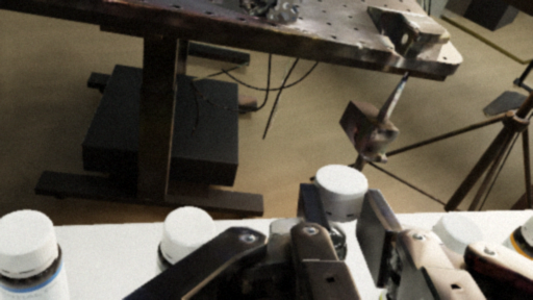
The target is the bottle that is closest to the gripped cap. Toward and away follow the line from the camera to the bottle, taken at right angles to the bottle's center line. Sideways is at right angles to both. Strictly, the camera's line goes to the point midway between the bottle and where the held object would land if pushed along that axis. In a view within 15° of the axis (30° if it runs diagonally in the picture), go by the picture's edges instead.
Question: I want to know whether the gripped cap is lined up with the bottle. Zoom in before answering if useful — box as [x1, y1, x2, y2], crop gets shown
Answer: [250, 120, 400, 270]
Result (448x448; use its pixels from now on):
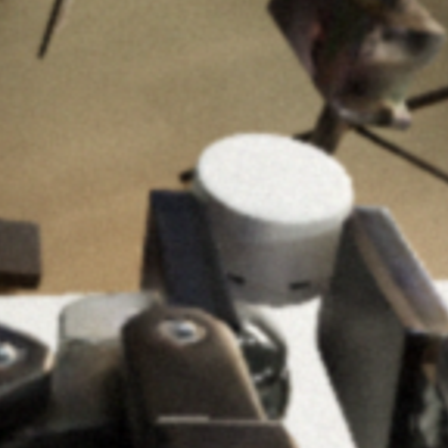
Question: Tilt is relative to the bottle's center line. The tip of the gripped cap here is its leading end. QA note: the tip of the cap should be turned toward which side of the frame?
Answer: Left
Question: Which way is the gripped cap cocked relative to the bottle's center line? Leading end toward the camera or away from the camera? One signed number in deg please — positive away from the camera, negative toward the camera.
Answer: -5
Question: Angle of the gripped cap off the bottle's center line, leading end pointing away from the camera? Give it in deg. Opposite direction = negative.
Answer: -5
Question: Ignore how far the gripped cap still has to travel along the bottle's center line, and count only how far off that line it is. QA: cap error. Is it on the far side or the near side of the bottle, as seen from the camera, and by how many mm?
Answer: Near side, 7.5 mm
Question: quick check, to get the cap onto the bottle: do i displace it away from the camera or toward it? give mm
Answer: away from the camera, 7.5 mm
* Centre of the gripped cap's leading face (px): [258, 257]
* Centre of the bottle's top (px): [238, 338]
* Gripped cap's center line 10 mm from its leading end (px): [270, 198]
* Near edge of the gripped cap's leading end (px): [233, 301]
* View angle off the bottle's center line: 43°
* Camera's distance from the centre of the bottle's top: 19.8 cm
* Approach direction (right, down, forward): [-0.22, 0.74, 0.64]
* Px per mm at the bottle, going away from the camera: 4.8
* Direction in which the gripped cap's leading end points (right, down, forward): [-0.07, 0.85, 0.52]
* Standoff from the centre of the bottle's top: 24.2 mm
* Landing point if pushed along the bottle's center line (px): [206, 362]
